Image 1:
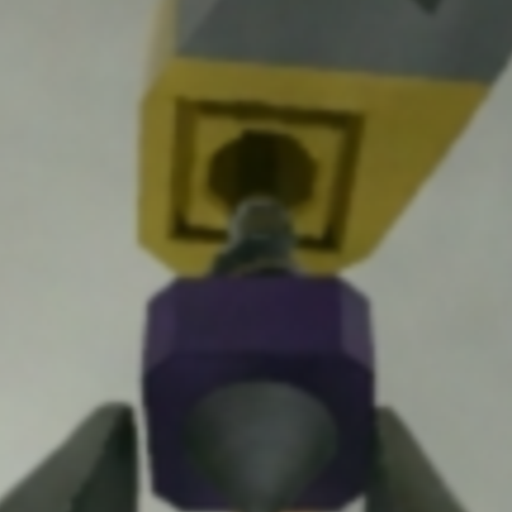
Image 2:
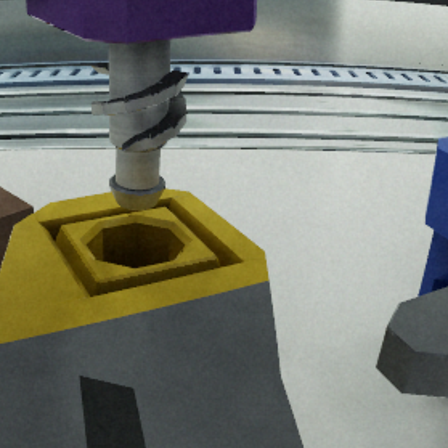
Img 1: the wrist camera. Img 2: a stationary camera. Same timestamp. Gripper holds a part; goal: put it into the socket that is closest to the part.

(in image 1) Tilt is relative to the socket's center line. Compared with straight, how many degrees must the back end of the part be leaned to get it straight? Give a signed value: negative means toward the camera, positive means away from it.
+4°
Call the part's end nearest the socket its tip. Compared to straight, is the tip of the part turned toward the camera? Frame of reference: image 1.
No
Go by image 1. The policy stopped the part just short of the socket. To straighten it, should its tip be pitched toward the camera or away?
Its tip should be pitched toward the camera.
